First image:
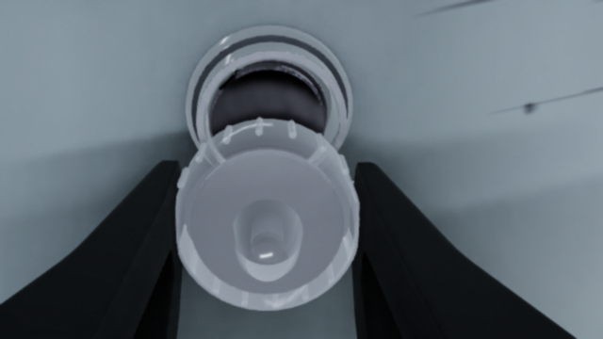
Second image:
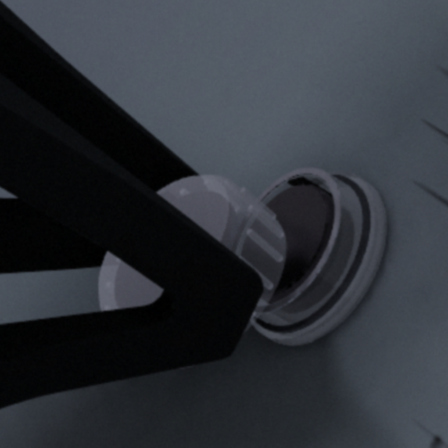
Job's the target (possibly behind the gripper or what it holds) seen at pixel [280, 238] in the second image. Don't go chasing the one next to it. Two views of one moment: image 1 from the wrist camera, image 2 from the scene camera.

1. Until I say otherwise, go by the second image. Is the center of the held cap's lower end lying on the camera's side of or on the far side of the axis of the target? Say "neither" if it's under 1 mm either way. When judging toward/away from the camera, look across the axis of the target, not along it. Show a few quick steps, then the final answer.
The second image: leading end at [213, 289], target at [280, 238]
The first image: leading end at [267, 203], target at [268, 125]
Let g be the gap along the axis, d the offset away from the second image's camera, and s the offset downward in the second image
s ≈ 12.4 mm
In the second image it looks 5.2 mm out along the axis: 0.82 g + 0.57 d - 0.01 s = 5.2
In the first image it looks -2.0 mm across the axis (right is positive): -0.99 d + 0.14 s = -2.0
Solving: g = 3.9 mm, d = 3.8 mm
Final answer: Far side

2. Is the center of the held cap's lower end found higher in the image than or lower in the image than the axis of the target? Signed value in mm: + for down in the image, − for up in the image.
12.4
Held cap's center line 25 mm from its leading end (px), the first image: [267, 267]
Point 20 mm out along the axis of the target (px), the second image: [190, 184]
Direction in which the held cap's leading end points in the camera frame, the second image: [0.64, 0.58, 0.50]
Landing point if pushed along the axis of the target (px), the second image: [230, 298]
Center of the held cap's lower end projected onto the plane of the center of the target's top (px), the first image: [266, 193]

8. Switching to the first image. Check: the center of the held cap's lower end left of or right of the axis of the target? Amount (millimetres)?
Left, 1.8 mm

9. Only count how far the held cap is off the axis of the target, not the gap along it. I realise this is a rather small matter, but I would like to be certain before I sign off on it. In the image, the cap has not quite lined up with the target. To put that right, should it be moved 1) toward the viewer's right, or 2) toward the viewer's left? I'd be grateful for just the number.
1

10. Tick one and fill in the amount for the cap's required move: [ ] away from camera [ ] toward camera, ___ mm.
Toward camera, 12.9 mm
